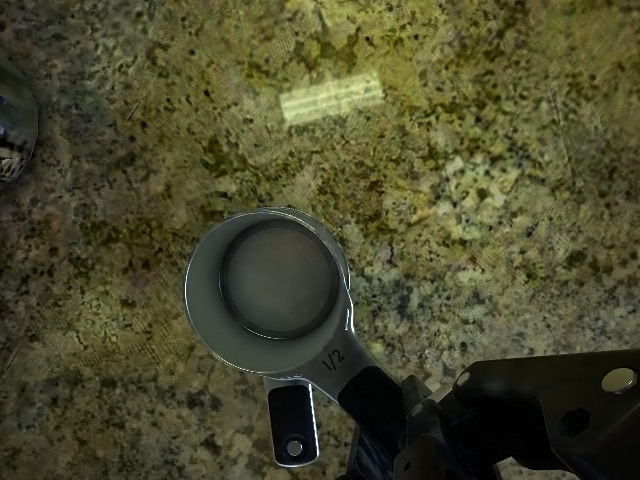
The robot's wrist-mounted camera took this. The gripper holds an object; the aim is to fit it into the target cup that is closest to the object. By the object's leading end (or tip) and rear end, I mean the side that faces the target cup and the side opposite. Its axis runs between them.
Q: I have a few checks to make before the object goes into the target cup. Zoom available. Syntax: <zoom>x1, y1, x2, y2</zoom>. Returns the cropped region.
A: <zoom>180, 160, 440, 420</zoom>
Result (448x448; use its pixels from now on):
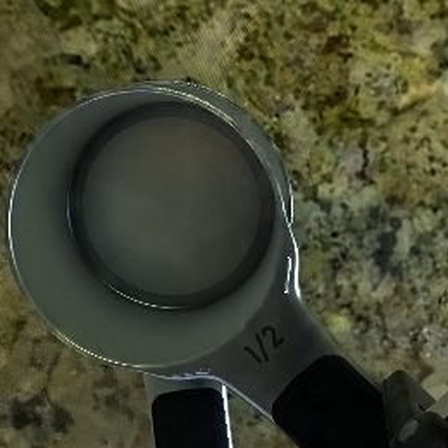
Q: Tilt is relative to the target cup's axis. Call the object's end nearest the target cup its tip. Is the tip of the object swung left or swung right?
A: It's swung right.
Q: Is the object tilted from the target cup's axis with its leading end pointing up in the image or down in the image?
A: Up
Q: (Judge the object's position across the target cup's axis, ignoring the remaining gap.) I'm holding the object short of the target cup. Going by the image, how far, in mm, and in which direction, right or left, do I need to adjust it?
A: 4.3 mm, left
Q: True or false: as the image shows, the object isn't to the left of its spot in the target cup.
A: True
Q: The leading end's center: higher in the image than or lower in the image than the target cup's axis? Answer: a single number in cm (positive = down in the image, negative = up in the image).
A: -0.24
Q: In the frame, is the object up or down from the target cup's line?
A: It's up from the line in the frame.
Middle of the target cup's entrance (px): [163, 208]
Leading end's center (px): [170, 206]
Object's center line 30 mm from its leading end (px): [146, 227]
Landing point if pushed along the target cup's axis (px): [176, 201]
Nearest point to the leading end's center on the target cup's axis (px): [156, 214]
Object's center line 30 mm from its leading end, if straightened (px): [155, 218]
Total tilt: 6°
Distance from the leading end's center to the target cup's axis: 0.49 cm
